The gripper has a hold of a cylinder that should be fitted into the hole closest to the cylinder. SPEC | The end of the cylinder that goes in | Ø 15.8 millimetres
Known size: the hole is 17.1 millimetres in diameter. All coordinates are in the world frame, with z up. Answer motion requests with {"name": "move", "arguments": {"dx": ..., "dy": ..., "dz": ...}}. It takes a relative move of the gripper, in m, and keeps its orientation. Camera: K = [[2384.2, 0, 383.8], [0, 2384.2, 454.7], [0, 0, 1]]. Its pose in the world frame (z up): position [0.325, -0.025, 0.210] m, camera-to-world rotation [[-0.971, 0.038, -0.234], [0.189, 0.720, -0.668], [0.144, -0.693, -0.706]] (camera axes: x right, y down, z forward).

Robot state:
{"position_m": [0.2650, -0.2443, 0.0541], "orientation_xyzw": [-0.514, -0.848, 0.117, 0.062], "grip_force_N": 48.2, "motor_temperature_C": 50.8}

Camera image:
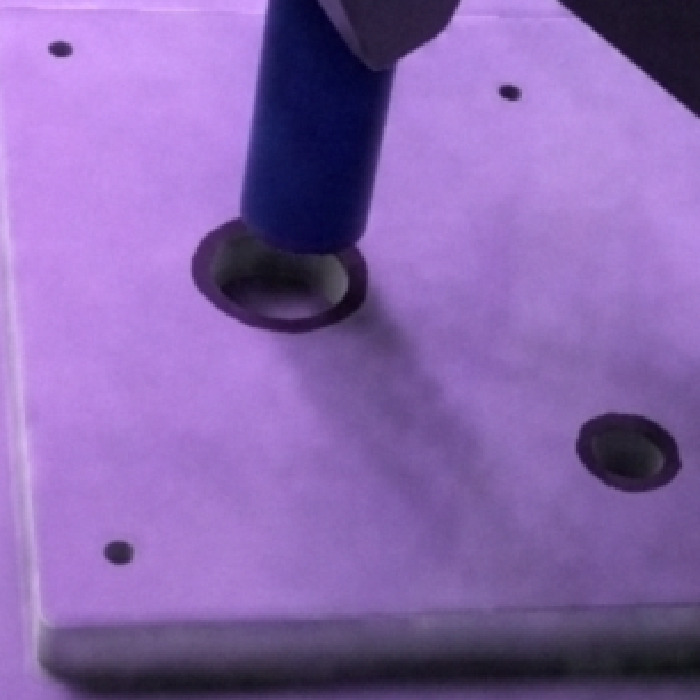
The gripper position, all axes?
[0.2650, -0.2443, 0.0541]

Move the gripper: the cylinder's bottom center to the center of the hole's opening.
{"name": "move", "arguments": {"dx": 0.0022, "dy": 0.0015, "dz": -0.0077}}

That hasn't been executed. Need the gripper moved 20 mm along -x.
{"name": "move", "arguments": {"dx": -0.0200, "dy": 0.0000, "dz": 0.0000}}
